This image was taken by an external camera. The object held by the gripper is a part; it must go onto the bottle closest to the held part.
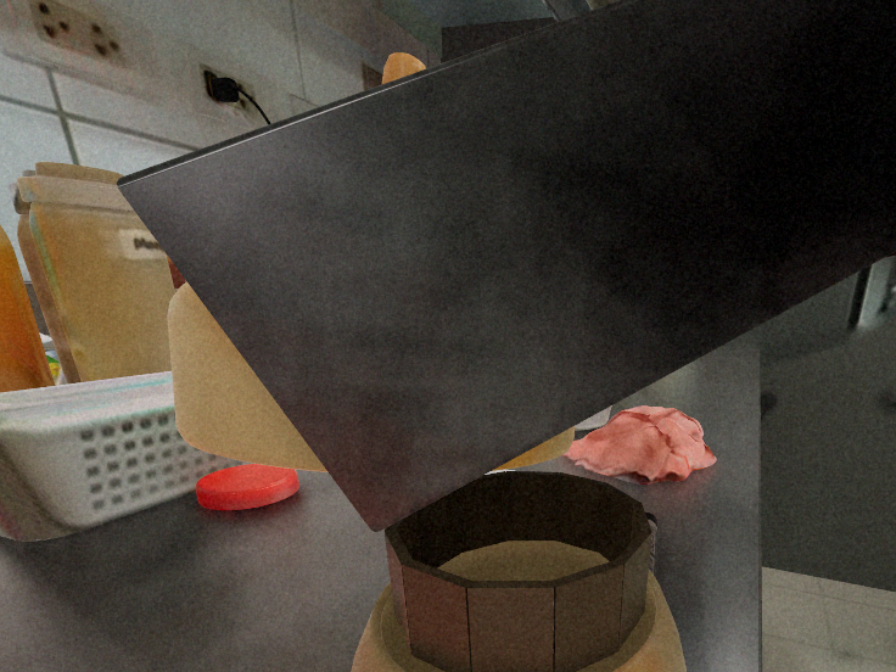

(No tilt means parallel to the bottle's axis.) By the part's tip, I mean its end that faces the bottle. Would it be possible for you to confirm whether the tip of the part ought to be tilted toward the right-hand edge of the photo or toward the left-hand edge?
It ought to be tilted toward the right-hand edge.
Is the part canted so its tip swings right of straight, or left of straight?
Left
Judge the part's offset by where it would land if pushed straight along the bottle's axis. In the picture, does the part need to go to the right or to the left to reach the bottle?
It needs to go to the right.
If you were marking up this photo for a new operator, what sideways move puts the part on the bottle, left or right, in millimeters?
Right, 14.9 mm
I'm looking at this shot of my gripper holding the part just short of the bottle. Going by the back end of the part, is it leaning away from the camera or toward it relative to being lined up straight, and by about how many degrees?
Away from the camera, 7.2°
